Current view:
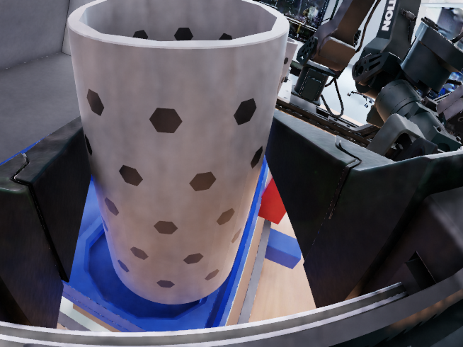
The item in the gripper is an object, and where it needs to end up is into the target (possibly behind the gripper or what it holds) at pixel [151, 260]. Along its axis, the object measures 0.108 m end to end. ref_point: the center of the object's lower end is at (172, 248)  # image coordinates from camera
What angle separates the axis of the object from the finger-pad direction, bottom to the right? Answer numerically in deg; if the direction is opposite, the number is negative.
0

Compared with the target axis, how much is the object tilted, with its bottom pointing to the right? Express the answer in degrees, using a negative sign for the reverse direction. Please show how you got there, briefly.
Bottom at (172, 248)
50 mm back along its center line: (175, 173)
If it were straight, that would be at (208, 167)
The difference has a component of 28.8 px to the left
At about 2.72 px/mm, that's 28.8 / 2.72 = 10.6 mm
Its top leans asin(10.6 / 50) = 12° that way, so its bottom points to the right
Answer: 12

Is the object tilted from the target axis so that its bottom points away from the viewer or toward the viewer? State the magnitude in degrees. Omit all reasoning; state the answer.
10° away

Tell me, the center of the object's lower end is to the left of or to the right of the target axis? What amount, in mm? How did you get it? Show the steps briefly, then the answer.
Bottom at (172, 248), target at (151, 260)
Gap along the axis ≈ 13.5 mm
Pushed straight in, it lands at (165, 264)
Its miss has a component of 14.6 px to the right
Scale that way ≈ 2.0 px/mm
Offset = 14.6 / 2.0 = 7.3 mm
Answer: 7.3 mm right
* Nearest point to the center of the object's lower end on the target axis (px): (157, 245)
